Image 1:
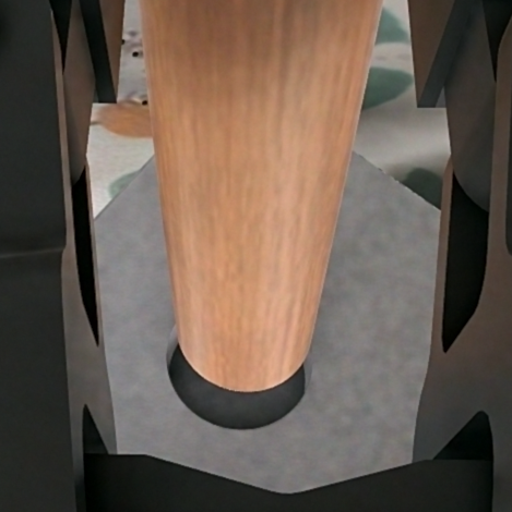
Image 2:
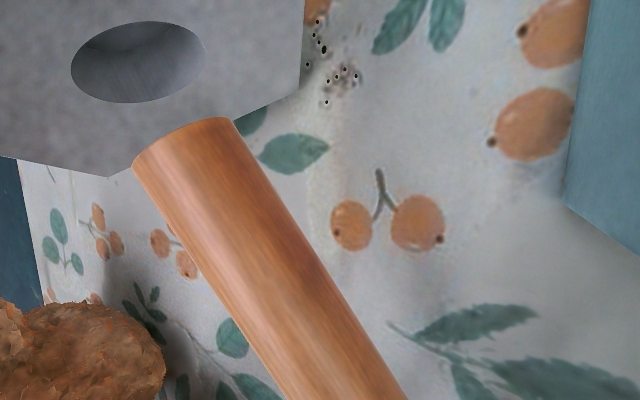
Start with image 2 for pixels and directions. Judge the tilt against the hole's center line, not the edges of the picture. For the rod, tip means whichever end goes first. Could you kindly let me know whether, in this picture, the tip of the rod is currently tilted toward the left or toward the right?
The tip is tilted toward the left.
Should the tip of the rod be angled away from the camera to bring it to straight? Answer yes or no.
yes
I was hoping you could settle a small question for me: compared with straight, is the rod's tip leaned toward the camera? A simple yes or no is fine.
Yes
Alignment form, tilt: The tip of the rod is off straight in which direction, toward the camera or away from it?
The tip is off straight by 4° toward the camera.
